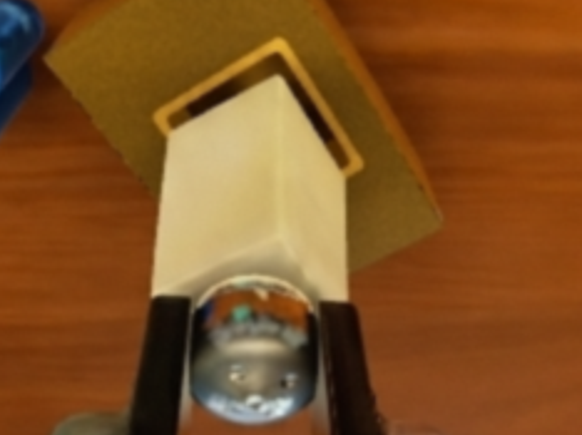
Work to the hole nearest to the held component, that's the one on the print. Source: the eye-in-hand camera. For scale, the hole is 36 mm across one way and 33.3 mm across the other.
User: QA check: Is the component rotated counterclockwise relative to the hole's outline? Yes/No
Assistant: No

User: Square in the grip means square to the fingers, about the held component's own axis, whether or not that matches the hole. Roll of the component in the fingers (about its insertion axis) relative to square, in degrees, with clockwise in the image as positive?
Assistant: -34°

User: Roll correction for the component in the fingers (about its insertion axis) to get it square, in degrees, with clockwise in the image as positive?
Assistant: 34°

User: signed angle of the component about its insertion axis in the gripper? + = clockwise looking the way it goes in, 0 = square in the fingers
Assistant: -34°

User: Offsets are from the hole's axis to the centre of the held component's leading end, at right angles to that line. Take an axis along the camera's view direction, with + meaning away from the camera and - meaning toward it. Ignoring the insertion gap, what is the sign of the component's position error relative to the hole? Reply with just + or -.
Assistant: +

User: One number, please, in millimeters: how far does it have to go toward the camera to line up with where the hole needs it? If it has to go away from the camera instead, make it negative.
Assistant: +2.8 mm

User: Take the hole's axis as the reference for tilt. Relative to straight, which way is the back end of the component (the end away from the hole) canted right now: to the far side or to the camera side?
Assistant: Far side
